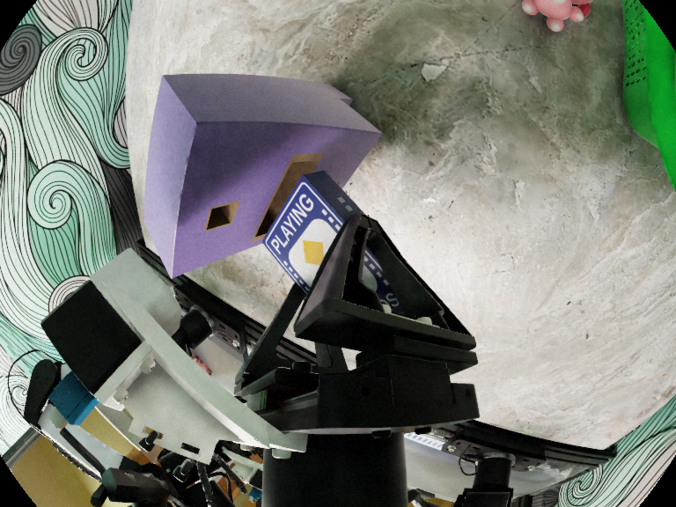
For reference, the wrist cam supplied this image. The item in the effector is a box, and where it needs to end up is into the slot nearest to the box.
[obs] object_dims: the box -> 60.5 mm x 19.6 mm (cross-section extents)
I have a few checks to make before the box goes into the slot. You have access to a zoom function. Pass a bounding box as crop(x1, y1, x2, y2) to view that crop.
crop(190, 130, 370, 310)
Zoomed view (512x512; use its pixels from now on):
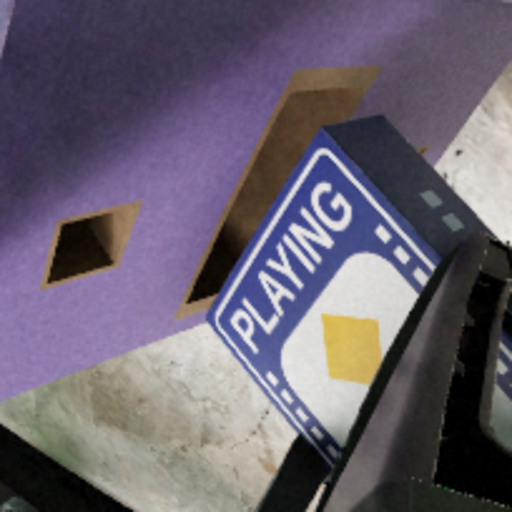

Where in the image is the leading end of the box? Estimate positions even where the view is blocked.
[284, 221]

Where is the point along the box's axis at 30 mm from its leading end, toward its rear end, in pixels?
[374, 325]

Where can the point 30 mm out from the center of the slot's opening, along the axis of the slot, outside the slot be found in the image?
[351, 299]

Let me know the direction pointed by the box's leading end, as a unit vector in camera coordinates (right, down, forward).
[-0.65, -0.75, 0.11]

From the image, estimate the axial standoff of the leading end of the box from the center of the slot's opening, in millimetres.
7.6 mm

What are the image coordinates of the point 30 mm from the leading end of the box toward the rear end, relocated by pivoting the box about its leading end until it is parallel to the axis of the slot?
[371, 323]

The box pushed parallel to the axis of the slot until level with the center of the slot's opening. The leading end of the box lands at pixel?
[264, 197]

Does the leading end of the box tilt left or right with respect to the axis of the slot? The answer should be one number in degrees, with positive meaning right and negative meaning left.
0

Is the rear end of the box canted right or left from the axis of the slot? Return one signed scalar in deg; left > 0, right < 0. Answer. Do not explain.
0

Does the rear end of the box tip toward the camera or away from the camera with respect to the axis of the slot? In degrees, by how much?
Away, 5°

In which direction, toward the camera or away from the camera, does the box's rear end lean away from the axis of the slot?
Away

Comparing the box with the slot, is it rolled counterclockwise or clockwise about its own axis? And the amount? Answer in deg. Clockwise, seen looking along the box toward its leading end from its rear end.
0°

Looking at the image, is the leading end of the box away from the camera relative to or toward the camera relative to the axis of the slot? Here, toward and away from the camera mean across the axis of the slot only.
Toward

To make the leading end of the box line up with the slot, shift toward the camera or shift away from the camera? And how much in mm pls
Away, 2.5 mm
